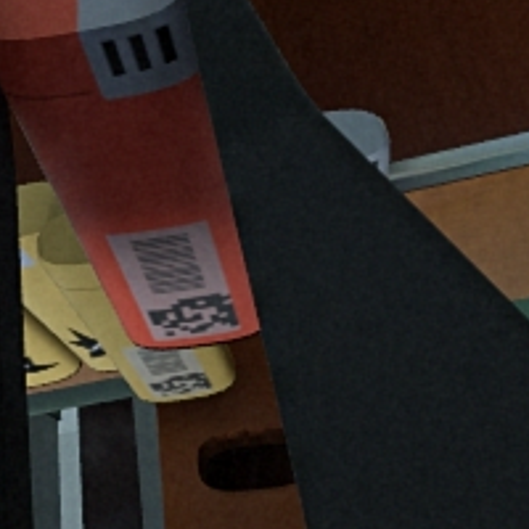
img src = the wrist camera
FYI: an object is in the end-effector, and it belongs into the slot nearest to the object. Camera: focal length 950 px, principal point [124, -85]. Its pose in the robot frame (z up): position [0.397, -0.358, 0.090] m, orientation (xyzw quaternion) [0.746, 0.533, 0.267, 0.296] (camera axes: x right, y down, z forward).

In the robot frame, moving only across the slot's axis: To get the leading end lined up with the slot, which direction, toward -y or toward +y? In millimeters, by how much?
1 mm +y
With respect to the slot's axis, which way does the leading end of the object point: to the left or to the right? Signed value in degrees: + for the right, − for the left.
2
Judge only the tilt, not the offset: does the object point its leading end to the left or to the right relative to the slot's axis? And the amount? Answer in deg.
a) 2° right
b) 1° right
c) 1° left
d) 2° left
a
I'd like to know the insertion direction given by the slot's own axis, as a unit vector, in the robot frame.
[1.00, -0.10, 0.00]
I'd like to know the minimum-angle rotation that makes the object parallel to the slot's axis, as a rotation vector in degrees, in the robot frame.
[0, 5, -1]
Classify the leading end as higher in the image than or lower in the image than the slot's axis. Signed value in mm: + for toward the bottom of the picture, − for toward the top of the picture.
-3
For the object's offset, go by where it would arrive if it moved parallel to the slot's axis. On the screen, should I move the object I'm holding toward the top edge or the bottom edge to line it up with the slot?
bottom
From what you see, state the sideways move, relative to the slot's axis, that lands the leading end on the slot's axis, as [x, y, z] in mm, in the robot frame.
[0.1, 0.8, 3.5]
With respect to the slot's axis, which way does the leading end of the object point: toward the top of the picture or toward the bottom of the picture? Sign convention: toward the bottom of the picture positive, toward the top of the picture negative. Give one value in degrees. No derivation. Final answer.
5
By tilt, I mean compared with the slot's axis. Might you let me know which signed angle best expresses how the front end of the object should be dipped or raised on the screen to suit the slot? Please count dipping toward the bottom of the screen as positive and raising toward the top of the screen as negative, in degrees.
-5°
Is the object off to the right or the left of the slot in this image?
The left
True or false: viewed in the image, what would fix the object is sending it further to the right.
True
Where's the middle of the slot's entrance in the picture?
[253, 459]
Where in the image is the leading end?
[198, 315]
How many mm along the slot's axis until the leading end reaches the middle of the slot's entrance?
Can't tell exactly from nearly end-on: roughly 65 to 91 mm. A look from the side would help.
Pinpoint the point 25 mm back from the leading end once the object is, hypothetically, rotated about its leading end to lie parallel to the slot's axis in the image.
[175, 255]
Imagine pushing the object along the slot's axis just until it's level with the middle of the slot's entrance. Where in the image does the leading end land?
[247, 442]
